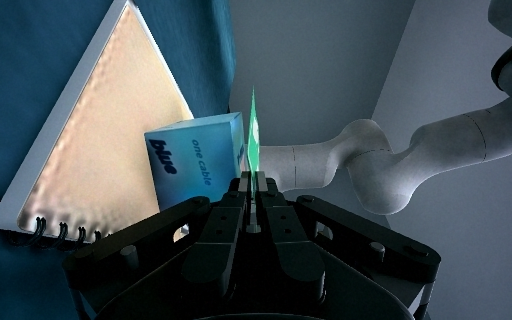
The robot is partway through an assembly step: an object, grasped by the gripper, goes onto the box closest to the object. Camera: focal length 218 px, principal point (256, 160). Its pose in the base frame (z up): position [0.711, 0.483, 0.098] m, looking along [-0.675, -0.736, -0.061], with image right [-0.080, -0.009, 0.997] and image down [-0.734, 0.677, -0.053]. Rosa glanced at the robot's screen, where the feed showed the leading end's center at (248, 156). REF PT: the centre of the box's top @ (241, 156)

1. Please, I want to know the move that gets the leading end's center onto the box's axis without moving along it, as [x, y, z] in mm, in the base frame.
[0.5, -0.2, 0.0]
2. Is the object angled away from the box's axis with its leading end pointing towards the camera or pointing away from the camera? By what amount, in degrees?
0 degrees
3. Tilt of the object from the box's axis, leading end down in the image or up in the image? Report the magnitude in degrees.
up, 1 degree
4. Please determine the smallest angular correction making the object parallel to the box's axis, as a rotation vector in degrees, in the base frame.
[1, 1, 0]
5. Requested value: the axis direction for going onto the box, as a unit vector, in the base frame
[0.00, 0.00, -1.00]
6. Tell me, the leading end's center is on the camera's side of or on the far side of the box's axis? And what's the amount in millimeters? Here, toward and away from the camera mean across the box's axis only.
Can't tell exactly from this view: somewhere between 6.0 mm to the camera's side and 24.0 mm to the far side. I'd look again from closer, or from another side.
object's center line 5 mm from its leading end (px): (254, 156)
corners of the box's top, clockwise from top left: (230, 119), (242, 111), (247, 179), (240, 214)
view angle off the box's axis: 83 degrees
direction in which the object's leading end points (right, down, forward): [-1.00, 0.03, 0.06]
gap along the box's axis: 6.8 mm
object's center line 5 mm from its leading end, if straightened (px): (254, 156)
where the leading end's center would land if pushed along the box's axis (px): (241, 156)
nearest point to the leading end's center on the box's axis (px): (248, 155)
